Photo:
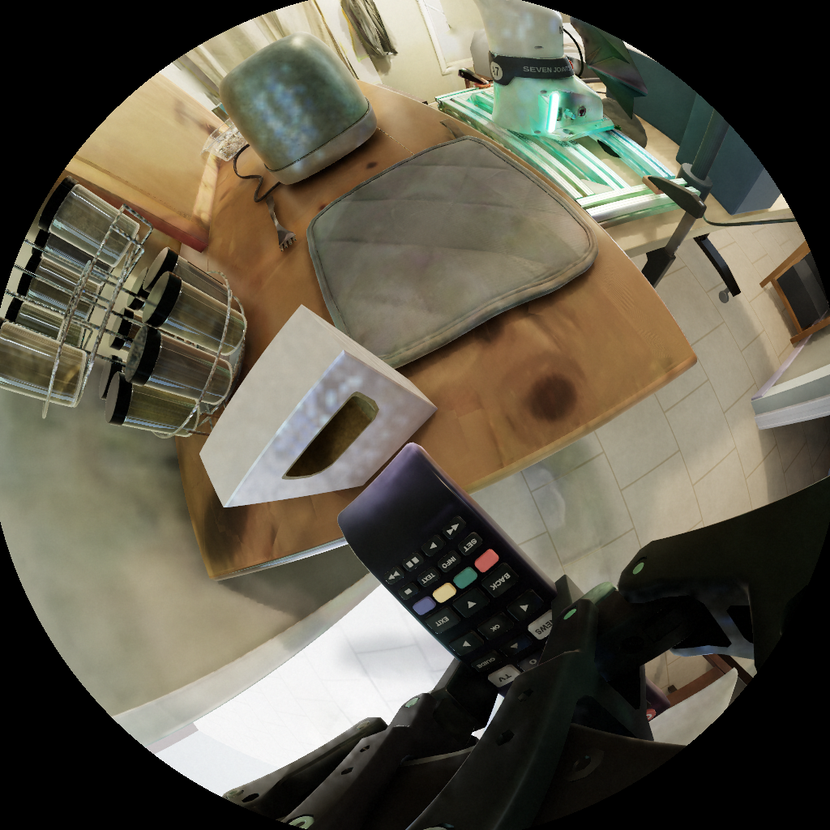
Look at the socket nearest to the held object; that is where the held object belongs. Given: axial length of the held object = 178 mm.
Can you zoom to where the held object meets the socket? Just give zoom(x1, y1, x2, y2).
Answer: zoom(230, 350, 600, 720)
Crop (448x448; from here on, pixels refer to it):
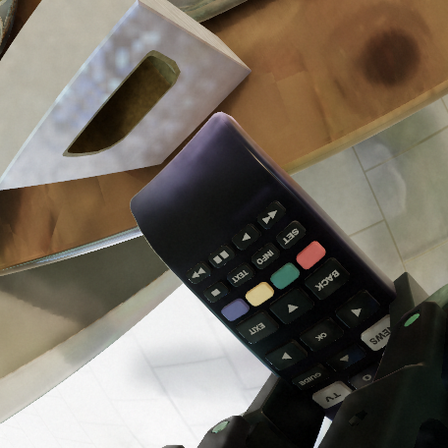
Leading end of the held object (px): (177, 156)
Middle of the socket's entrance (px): (126, 110)
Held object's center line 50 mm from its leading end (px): (285, 275)
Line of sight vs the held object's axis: 77.0°

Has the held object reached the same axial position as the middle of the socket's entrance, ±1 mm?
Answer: No
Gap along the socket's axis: 0.024 m
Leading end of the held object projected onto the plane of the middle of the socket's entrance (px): (133, 101)
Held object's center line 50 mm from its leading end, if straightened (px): (285, 275)

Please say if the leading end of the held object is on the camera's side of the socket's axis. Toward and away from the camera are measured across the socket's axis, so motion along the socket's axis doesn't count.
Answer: Yes

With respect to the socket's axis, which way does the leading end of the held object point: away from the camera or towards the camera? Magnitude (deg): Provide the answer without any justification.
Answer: Towards, 0.5°
